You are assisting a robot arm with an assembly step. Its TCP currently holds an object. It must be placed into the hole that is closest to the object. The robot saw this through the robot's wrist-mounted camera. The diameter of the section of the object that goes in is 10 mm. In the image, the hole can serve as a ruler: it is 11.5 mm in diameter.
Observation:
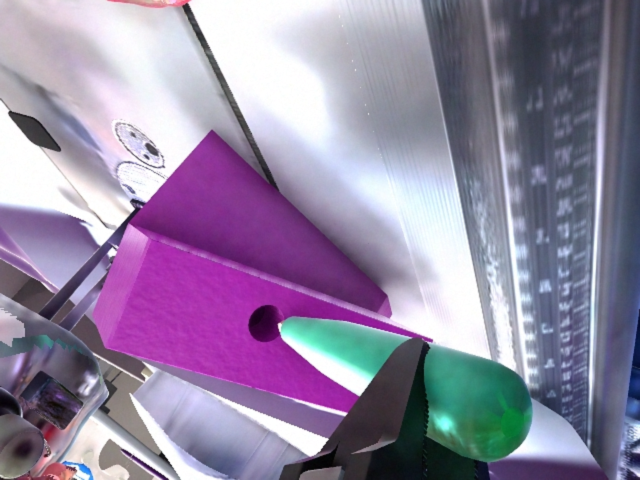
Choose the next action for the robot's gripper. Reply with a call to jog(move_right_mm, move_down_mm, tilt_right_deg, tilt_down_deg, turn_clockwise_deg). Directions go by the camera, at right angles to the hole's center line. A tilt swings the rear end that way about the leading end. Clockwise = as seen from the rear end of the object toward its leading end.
jog(-3.3, -0.1, -4, 4, 0)
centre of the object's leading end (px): [279, 324]
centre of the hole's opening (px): [266, 323]
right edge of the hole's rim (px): [284, 321]
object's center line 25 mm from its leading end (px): [318, 340]
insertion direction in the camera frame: [-0.41, -0.13, 0.90]
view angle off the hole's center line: 24.8 degrees
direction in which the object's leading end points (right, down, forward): [-0.47, -0.06, 0.88]
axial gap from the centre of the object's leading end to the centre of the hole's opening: 2.3 mm
